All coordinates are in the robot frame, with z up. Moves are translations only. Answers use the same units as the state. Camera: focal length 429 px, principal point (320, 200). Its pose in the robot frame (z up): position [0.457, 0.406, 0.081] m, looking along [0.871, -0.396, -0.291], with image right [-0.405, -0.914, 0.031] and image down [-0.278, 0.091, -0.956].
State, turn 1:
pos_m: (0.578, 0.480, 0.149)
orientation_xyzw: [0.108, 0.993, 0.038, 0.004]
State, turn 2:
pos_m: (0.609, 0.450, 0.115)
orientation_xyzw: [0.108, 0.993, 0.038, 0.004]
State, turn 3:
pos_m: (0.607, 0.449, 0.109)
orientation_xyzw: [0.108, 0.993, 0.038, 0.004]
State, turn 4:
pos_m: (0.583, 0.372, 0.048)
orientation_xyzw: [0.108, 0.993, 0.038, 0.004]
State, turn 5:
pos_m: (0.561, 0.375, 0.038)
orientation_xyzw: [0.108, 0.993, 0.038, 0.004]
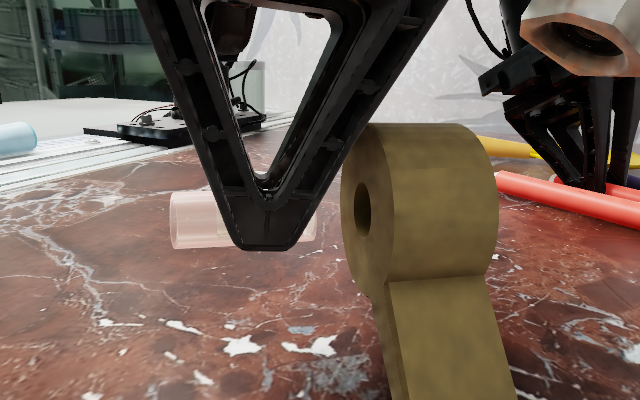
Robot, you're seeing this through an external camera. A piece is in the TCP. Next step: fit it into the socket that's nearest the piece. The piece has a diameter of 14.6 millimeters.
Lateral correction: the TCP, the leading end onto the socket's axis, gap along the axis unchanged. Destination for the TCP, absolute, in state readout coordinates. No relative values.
(0.559, 0.376, 0.040)

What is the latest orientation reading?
[0.108, 0.993, 0.038, 0.004]

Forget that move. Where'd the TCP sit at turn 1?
(0.578, 0.480, 0.149)
